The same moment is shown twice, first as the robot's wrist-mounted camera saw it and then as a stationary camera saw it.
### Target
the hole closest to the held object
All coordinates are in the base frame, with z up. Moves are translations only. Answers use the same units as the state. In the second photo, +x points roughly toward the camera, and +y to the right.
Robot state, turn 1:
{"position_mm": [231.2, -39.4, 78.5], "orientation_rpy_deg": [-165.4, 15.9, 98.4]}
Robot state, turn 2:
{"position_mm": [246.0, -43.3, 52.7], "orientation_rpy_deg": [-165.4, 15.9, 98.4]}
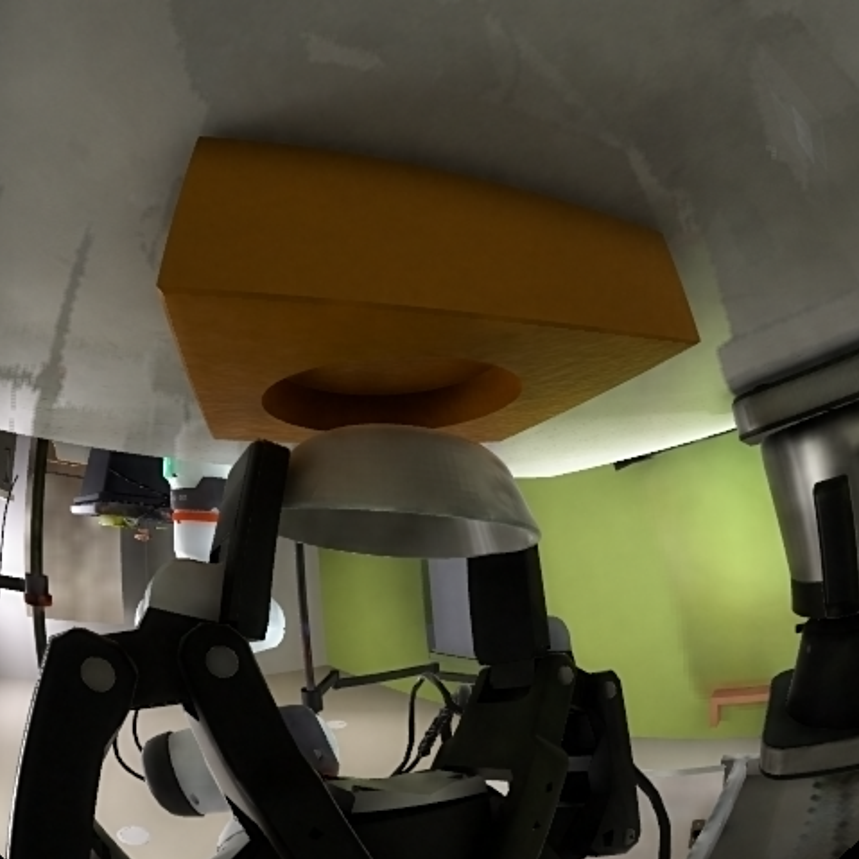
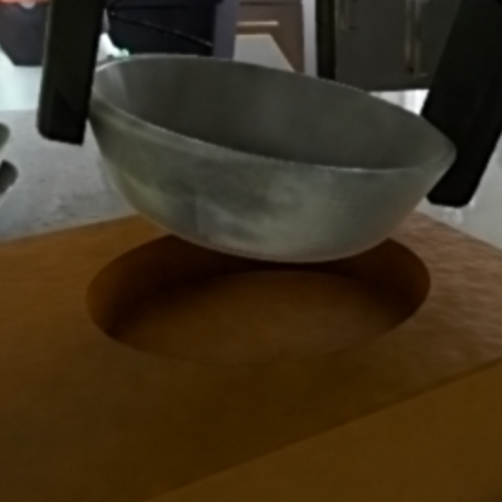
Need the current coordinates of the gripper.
[246.0, -43.3, 52.7]
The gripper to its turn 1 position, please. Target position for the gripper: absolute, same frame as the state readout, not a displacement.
[231.2, -39.4, 78.5]
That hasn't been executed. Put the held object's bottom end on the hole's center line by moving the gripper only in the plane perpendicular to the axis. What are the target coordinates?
[245.6, -42.4, 52.7]
